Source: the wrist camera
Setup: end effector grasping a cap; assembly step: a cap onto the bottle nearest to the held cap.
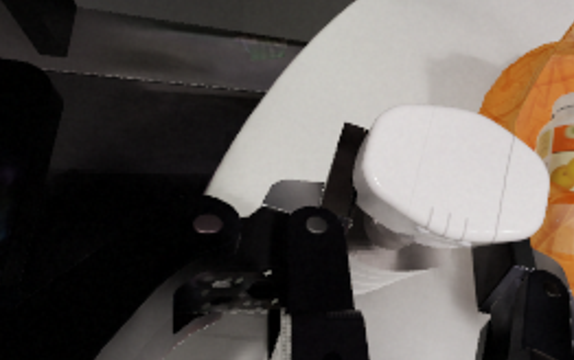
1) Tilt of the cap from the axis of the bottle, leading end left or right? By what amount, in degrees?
right, 3°
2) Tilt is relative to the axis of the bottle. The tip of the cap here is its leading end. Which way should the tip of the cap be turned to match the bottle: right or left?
Left
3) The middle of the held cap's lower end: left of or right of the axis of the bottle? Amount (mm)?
right, 3.6 mm
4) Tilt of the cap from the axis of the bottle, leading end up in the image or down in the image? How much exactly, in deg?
up, 7°
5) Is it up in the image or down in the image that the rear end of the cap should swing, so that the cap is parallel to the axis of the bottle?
up
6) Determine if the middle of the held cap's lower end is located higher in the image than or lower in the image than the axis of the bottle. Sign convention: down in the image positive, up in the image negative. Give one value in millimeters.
-2.9
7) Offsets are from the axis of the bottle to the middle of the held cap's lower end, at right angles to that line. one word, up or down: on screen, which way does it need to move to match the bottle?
down
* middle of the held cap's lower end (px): [435, 189]
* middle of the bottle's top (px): [402, 213]
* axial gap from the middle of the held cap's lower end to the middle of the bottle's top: 17.4 mm
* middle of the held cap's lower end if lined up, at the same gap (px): [422, 197]
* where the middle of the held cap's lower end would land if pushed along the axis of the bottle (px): [413, 206]
